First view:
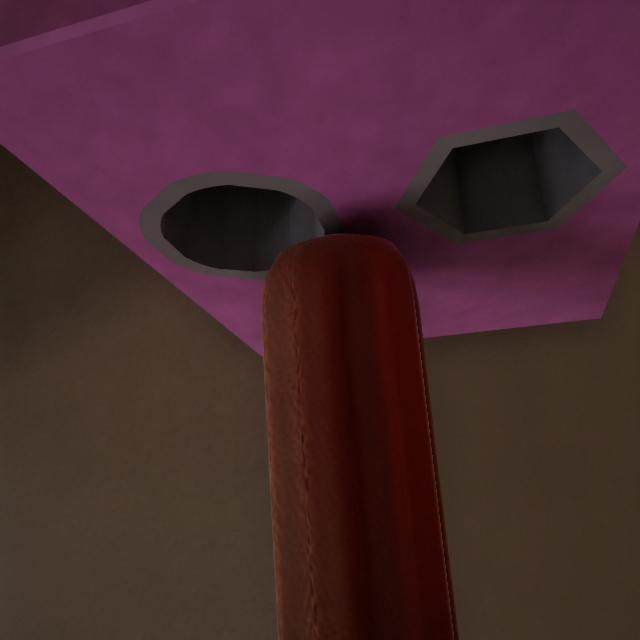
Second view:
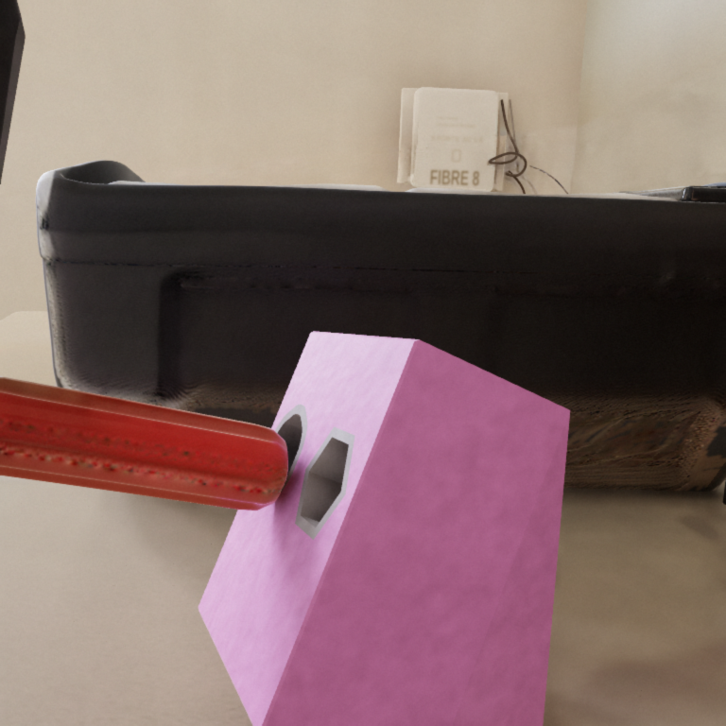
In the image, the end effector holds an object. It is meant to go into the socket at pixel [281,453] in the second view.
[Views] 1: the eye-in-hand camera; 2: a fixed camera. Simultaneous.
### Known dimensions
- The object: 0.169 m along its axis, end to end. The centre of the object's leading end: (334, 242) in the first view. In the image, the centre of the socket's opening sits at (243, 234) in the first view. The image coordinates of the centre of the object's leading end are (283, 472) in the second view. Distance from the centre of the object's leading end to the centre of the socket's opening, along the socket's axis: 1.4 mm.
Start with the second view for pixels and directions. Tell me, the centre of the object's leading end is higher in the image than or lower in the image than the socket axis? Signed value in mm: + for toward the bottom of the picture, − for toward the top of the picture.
3.7
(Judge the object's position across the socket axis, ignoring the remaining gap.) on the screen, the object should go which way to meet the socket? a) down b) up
b
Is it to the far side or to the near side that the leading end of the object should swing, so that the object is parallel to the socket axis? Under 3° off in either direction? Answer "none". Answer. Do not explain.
none
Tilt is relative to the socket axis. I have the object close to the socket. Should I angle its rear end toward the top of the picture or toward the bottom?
Top
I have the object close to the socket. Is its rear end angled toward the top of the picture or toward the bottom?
Bottom
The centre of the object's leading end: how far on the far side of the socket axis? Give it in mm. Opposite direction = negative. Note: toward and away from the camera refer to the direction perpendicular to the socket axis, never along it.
-10.2
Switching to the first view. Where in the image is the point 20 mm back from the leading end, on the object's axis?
(349, 413)
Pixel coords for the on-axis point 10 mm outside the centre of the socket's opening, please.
(239, 310)
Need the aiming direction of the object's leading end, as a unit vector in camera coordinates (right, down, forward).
[-0.08, -0.97, 0.23]
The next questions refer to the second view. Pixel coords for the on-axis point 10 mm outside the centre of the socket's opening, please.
(241, 438)
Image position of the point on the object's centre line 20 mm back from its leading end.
(190, 457)
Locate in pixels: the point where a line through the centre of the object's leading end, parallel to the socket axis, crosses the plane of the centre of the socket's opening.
(289, 474)
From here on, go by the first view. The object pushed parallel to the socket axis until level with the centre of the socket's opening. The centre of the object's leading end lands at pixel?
(334, 232)
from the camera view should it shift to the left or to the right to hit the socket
to the left
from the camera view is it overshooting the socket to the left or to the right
to the right
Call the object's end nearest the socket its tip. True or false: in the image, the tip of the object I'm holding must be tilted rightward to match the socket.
True
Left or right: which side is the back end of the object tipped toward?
Right
